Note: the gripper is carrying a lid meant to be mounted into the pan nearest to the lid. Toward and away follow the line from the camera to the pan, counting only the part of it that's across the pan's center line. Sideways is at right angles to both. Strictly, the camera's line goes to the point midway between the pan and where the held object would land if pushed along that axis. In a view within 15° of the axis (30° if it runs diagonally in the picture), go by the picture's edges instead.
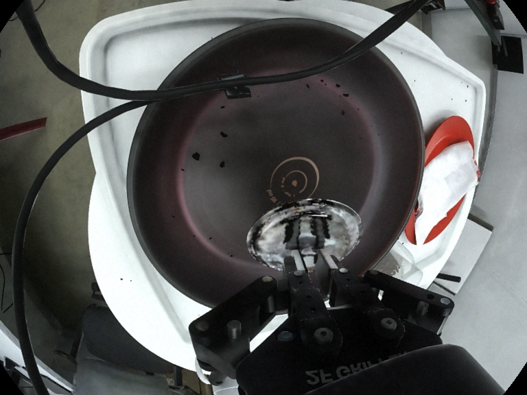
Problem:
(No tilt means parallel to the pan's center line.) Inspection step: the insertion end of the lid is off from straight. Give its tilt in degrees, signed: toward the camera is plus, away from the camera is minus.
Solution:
4°
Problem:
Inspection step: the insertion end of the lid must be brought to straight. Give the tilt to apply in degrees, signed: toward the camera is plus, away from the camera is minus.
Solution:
-4°
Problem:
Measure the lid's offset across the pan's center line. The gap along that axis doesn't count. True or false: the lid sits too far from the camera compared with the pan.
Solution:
True
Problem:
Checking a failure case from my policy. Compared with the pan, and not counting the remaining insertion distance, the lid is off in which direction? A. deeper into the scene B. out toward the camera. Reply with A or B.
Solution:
A
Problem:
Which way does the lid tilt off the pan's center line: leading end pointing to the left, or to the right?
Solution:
right
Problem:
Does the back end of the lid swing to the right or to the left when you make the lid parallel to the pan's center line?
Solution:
right
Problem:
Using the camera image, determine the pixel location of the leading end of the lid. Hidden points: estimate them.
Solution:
(305, 242)
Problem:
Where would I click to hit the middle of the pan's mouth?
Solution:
(315, 207)
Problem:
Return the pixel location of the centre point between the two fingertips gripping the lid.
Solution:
(306, 261)
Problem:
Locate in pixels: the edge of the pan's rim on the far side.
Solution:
(364, 274)
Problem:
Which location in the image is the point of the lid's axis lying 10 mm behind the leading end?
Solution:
(307, 252)
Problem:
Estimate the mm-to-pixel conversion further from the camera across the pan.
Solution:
0.9
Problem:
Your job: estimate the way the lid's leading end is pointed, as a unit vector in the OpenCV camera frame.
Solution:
[0.01, -0.66, 0.75]
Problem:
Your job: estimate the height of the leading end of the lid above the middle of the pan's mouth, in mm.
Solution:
19.6
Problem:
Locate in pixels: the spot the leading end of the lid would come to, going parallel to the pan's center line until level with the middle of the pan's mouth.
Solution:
(296, 229)
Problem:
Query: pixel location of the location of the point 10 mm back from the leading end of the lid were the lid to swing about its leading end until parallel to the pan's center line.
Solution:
(310, 249)
